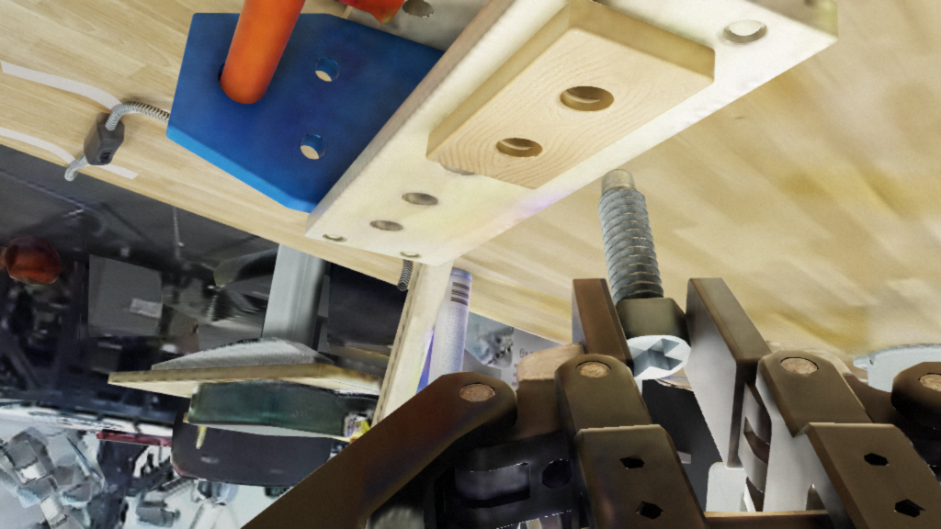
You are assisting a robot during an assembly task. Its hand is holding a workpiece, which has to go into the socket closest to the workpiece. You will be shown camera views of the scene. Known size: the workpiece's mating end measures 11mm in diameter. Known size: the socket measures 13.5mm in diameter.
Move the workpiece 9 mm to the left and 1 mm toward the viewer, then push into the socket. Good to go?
Not yet. Tilt the workpiece's rear end 9.3° to the left and 20.2° away from the viewer, pivoting on its leading end. Then make that move, and slide it straight in.
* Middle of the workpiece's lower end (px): (617, 179)
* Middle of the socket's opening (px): (586, 99)
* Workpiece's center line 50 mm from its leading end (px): (647, 354)
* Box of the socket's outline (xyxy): [559, 86, 613, 112]
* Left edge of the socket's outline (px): (559, 98)
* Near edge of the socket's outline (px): (587, 86)
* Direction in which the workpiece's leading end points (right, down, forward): [-0.02, -0.80, 0.61]
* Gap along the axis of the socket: 21 mm
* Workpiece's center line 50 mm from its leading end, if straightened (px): (604, 381)
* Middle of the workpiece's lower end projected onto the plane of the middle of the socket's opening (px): (621, 103)
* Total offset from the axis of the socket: 9 mm
